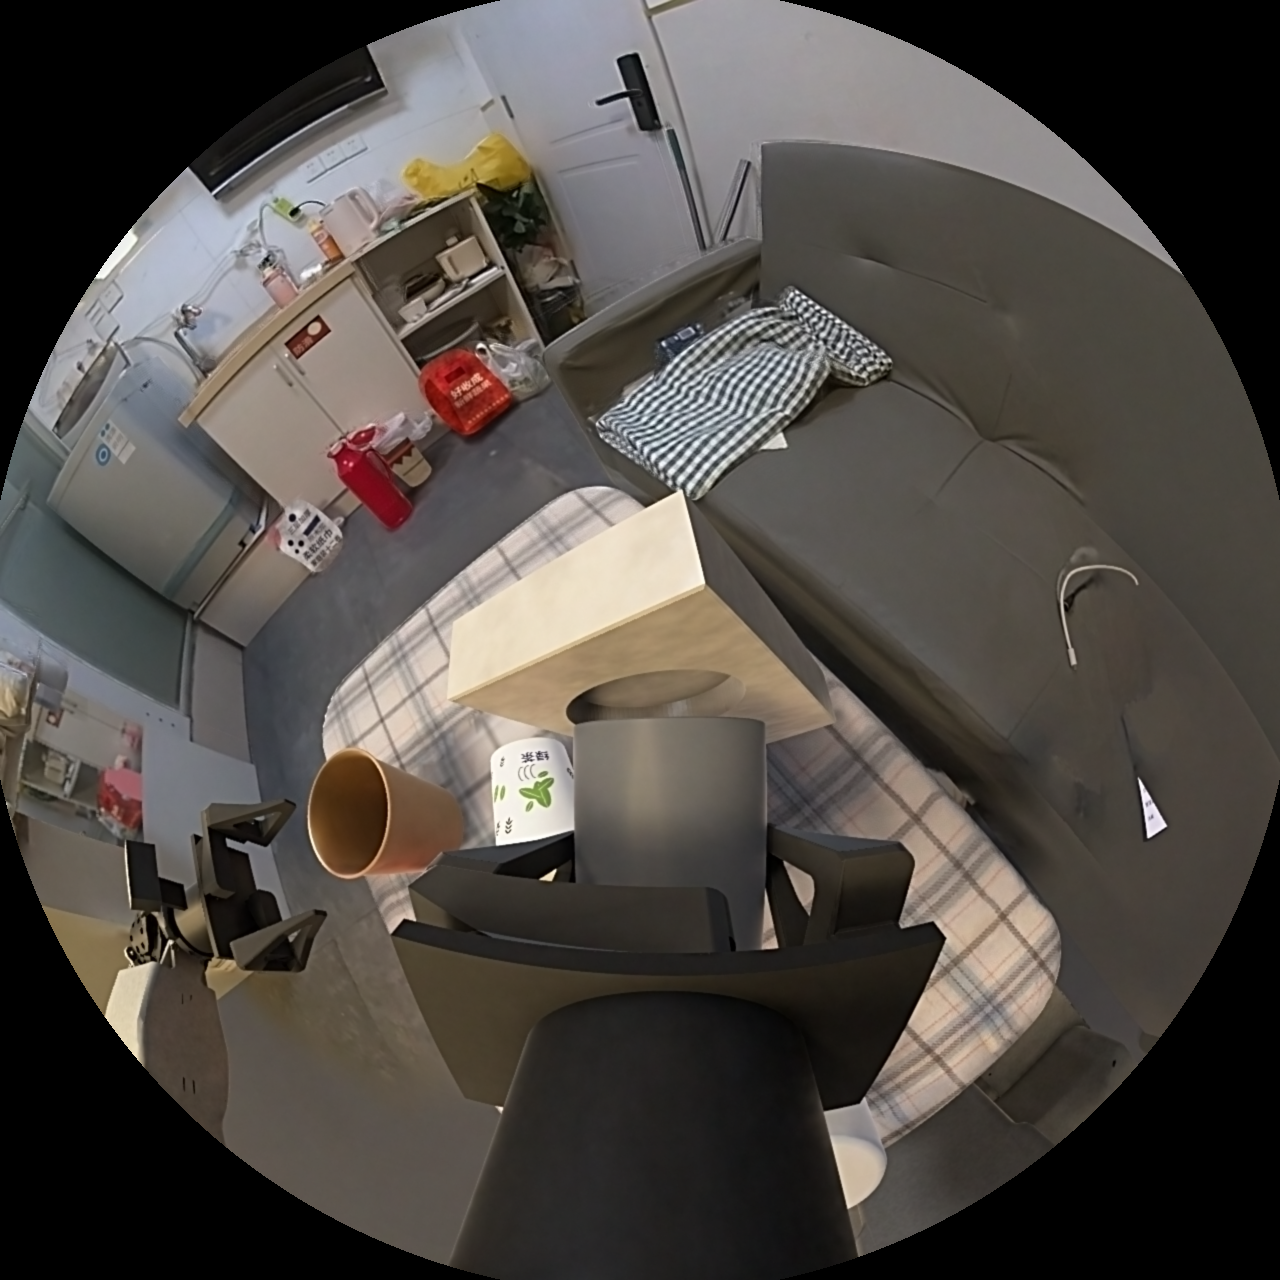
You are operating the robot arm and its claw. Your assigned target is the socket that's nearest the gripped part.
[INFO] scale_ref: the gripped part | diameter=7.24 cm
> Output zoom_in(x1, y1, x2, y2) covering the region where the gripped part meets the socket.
zoom_in(450, 580, 840, 970)
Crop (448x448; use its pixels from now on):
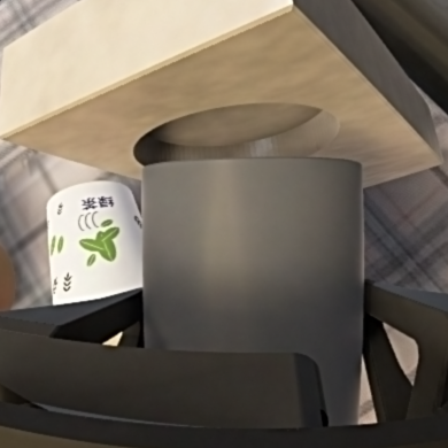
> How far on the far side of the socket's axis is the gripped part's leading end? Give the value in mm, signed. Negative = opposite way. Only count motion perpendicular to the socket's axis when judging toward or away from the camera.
-7.9
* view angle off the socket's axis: 71°
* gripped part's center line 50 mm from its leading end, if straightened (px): (273, 320)
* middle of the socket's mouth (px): (237, 146)
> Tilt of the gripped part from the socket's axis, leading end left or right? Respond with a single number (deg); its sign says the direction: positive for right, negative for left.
+7
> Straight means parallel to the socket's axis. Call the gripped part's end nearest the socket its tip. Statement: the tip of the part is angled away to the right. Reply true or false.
true
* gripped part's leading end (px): (251, 169)
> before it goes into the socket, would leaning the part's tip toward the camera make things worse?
yes
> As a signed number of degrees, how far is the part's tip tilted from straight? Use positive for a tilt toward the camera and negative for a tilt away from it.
+11°
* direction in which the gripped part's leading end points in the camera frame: [-0.01, -0.96, 0.29]
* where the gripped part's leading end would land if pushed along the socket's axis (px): (247, 137)
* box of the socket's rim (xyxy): [133, 102, 339, 176]
